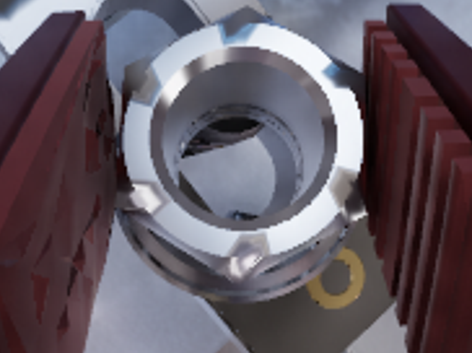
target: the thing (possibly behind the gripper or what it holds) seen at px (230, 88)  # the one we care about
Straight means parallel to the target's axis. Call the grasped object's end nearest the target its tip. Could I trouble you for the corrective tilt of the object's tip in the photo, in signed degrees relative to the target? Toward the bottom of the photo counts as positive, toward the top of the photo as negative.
-7°
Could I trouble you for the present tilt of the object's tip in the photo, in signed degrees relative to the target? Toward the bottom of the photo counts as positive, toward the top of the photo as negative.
+7°
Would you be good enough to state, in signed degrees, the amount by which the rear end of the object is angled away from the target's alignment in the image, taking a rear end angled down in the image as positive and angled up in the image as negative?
-7°
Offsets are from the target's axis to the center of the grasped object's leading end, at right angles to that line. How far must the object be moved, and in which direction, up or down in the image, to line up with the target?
12 mm up
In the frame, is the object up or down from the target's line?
It's down from the line in the frame.
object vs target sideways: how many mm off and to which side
1 mm, left
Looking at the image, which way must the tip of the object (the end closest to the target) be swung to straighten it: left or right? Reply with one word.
left
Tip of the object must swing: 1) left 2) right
1
